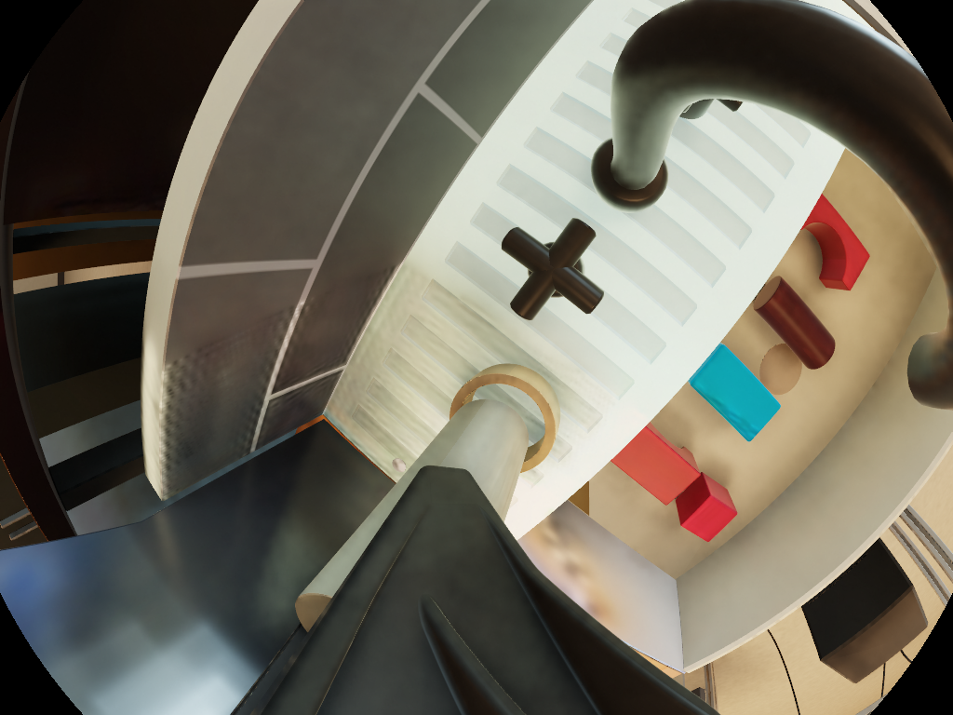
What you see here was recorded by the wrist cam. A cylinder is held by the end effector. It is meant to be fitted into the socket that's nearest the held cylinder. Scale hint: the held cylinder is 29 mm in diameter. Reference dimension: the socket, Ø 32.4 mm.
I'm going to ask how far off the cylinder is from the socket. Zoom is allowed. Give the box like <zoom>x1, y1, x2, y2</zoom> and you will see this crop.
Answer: <zoom>400, 340, 580, 520</zoom>
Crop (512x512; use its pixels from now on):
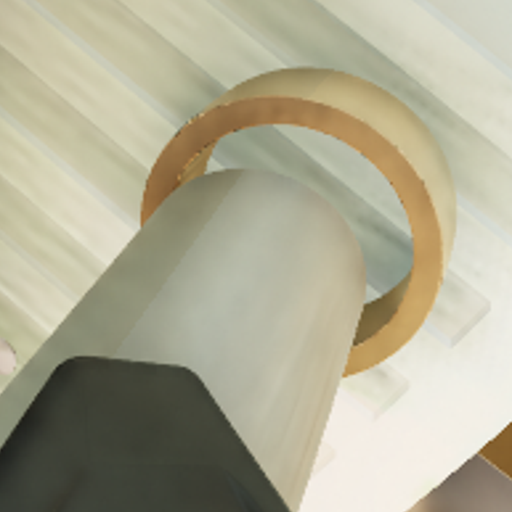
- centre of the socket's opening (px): [286, 247]
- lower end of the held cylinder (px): [252, 274]
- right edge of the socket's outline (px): [413, 262]
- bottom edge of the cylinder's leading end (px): [251, 371]
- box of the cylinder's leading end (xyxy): [143, 167, 367, 371]
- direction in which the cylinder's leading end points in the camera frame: [0.26, -0.24, 0.93]
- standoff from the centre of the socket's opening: 4.0 mm
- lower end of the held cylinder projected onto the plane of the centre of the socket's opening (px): [261, 261]

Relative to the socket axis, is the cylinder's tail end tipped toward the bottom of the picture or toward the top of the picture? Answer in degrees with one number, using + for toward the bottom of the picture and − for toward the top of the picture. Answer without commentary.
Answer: 1

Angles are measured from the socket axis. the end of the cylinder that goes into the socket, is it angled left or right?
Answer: left

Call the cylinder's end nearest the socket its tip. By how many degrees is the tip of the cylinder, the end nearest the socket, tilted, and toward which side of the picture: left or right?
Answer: 4° to the left

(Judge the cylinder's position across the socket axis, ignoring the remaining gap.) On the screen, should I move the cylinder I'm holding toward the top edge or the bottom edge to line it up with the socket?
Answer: top

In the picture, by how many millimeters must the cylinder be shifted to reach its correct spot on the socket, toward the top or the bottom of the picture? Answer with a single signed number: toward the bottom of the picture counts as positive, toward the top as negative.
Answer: -2.5 mm
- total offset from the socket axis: 4.1 mm
